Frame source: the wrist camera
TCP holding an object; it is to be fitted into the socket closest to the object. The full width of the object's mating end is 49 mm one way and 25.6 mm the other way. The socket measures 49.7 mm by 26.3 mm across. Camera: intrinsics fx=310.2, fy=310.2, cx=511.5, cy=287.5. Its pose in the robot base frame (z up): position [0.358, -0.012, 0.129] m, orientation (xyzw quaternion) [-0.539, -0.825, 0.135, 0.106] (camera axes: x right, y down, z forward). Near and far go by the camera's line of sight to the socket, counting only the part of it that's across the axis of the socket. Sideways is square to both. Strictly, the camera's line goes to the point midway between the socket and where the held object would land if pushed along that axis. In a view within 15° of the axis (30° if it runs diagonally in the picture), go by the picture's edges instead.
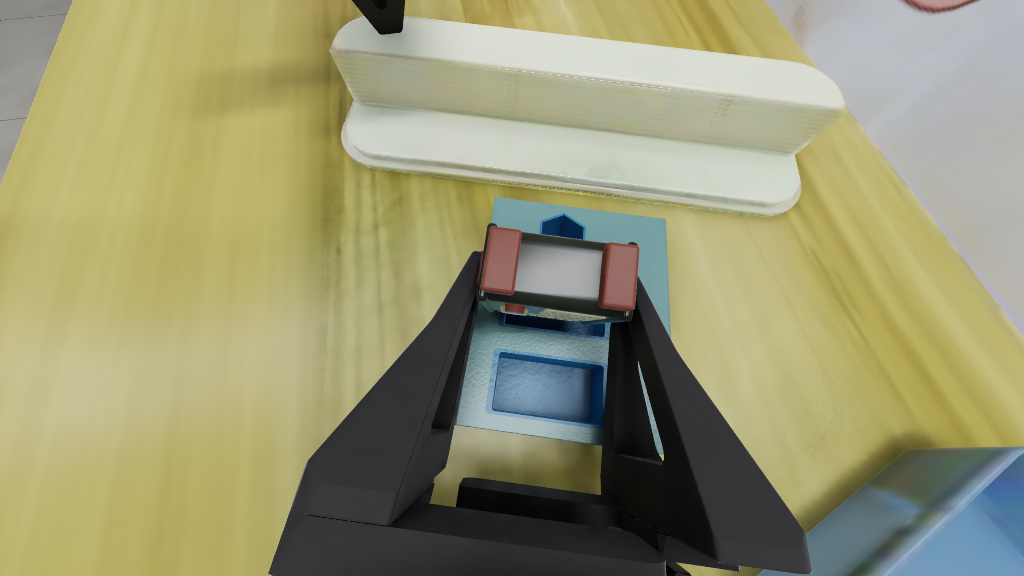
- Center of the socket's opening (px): [556, 304]
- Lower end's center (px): [539, 293]
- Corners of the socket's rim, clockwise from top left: [510, 274], [606, 287], [604, 337], [503, 323]
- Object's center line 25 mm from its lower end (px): [545, 286]
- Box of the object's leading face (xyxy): [488, 262, 590, 324]
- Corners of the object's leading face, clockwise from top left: [495, 262], [590, 275], [585, 324], [488, 311]
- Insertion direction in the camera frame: [-0.03, 0.34, 0.94]
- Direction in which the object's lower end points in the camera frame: [-0.01, 0.14, 0.99]
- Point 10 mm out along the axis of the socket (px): [559, 298]
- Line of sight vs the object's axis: 9°
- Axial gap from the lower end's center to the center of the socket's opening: 2.4 mm
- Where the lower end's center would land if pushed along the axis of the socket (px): [539, 294]
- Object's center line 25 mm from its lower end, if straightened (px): [546, 274]

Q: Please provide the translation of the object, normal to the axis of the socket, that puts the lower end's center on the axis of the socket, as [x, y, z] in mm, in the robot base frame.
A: [1.6, 9.8, 0.0]

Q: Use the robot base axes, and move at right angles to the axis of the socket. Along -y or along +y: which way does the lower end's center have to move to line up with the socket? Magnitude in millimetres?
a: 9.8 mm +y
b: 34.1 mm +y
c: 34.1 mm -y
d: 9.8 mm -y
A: a

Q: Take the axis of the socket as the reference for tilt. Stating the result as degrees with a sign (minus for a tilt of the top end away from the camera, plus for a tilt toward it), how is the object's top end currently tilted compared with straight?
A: +11°

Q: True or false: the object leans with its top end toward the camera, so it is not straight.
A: True

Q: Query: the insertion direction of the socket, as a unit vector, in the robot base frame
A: [0.00, 0.00, -1.00]

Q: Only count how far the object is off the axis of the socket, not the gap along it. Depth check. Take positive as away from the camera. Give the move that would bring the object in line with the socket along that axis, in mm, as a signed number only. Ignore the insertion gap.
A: -1.2
